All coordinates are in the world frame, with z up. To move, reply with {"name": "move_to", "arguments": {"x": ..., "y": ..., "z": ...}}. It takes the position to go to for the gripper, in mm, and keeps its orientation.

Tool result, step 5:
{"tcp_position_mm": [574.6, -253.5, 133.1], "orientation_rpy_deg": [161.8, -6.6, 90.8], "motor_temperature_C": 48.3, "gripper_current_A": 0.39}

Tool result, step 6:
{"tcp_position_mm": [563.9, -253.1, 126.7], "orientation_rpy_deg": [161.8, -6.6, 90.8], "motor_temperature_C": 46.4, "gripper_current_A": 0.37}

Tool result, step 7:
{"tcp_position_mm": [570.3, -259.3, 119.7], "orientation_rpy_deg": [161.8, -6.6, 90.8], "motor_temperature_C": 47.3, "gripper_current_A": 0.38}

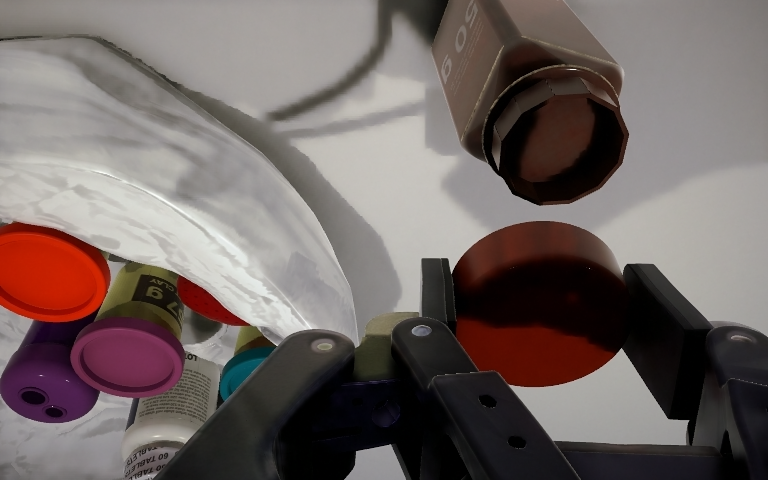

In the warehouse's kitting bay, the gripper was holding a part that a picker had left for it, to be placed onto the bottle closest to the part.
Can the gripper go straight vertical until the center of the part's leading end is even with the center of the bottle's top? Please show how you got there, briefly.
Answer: Now at [570.3, -259.3, 119.7]
Move by [0.0, 0.0, -38.1]
x: 570.3 + 0.0 = 570.3
y: -259.3 + 0.0 = -259.3
z: 119.7 - 38.1 = 81.6
=> {"name": "move_to", "arguments": {"x": 570.3, "y": -259.3, "z": 81.6}}
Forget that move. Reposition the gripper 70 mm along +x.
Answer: {"name": "move_to", "arguments": {"x": 640.3, "y": -259.3, "z": 119.7}}
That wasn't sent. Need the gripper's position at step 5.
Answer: [574.6, -253.5, 133.1]
